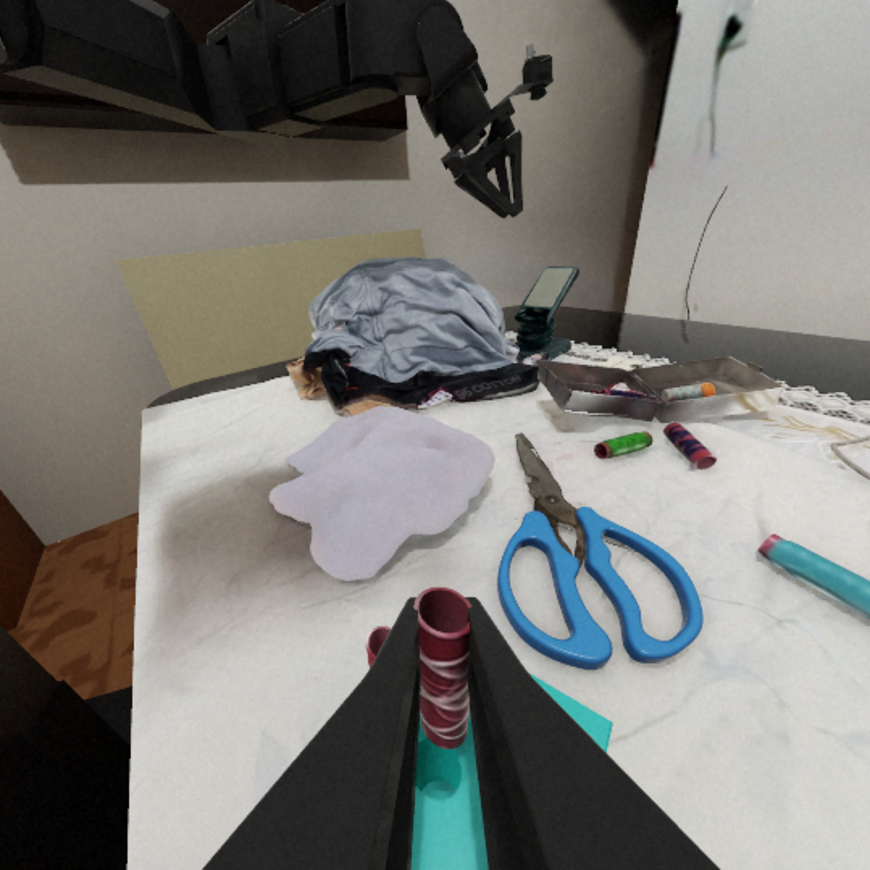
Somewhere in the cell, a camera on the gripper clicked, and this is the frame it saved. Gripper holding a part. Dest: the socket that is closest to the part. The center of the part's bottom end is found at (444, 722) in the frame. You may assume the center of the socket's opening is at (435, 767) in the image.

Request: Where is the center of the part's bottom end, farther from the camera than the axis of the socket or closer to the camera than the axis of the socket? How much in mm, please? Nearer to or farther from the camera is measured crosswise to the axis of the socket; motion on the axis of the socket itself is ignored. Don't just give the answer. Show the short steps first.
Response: Bottom at (444, 722), socket at (435, 767)
Gap along the axis ≈ 10.9 mm
Pushed straight in, it lands at (445, 738)
Its miss has a component of 25.8 px farther from the camera
Scale that way ≈ 3.8 px/mm
Offset = 25.8 / 3.8 = 6.8 mm
=> 6.8 mm farther

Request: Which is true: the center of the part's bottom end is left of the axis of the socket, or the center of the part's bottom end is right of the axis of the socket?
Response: right

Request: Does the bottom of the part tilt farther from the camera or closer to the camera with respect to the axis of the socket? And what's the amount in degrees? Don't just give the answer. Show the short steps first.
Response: Bottom at (444, 722)
50 mm back along its center line: (443, 627)
If it were straight, that would be at (433, 627)
The difference has a component of 1.8 px closer to the camera
At about 3.7 px/mm, that's 1.8 / 3.7 = 0.5 mm
Its top leans asin(0.5 / 50) = 1° that way, so its bottom points farther from the camera
=> 1° farther
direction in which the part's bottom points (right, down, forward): [0.03, 0.88, 0.48]
